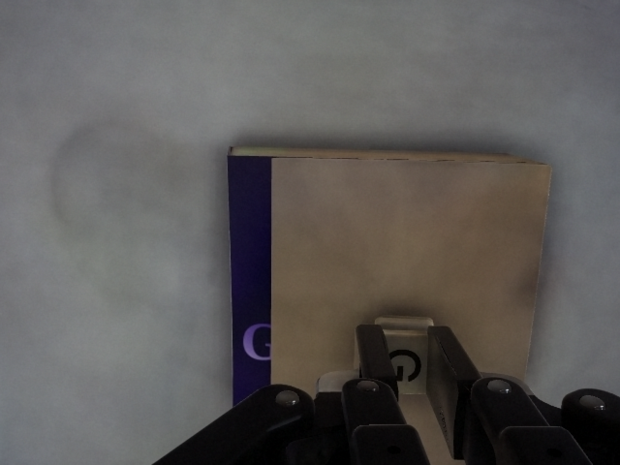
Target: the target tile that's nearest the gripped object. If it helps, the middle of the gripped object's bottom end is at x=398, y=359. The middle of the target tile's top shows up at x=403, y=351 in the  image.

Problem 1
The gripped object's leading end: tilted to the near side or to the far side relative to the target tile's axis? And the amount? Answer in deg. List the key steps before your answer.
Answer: If it were straight, the gripped object would be seen about 28° from end-on
It's seen about 23° from end-on
Its rear end leans 28 - 23 = 5° to the near side, so its leading end points to the far side
So: 5° to the far side

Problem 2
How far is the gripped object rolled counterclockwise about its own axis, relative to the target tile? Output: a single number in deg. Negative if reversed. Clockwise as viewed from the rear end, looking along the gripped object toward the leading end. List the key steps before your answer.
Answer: Across its leading end, its midline runs from x=367, y=358 to x=428, y=359
Matched to the target tile, that would run from x=367, y=358 to x=428, y=359
So it's rolled about 0°
So: 0

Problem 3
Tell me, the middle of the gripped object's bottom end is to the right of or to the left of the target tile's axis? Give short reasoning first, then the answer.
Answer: Leading end at x=398, y=359, target tile at x=403, y=351
Gap along the axis ≈ 7.9 mm
Pushed straight on, it lands at x=395, y=347
Its miss has a component of 6.5 px left
Scale that way ≈ 3.04 px/mm
Offset = 6.5 / 3.04 = 2.1 mm
So: left

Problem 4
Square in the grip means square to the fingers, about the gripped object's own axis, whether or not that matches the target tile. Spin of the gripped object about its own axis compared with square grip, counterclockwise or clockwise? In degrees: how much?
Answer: 1° clockwise

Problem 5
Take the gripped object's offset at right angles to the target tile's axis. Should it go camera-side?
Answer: No.

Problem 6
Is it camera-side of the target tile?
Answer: Yes.

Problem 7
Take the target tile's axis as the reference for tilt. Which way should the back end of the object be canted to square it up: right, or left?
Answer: It should be canted left.
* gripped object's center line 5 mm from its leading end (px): x=400, y=365
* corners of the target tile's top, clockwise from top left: x=375, y=322, x=435, y=325, x=430, y=379, x=372, y=375
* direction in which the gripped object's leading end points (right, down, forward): [0.00, -0.15, 0.99]
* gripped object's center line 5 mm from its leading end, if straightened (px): x=399, y=366
